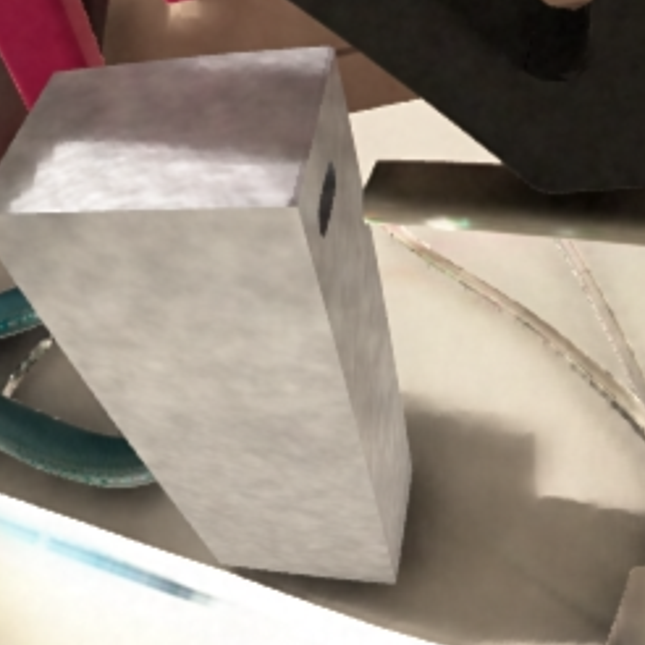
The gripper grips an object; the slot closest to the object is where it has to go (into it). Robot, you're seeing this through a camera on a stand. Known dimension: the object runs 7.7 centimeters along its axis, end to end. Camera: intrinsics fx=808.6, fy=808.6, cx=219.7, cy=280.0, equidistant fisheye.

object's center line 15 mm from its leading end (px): (518, 193)
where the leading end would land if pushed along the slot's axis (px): (323, 191)
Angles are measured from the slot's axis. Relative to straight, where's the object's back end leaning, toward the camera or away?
It's leaning toward the camera.
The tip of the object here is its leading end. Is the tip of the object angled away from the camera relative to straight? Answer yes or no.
yes
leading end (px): (362, 190)
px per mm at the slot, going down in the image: 10.0
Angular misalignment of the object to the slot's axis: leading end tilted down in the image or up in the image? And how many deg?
1° up
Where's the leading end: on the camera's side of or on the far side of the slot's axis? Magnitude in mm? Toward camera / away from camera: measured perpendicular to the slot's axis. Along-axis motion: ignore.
1.7 mm to the camera's side
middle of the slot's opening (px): (327, 198)
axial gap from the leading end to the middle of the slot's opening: 3.9 mm
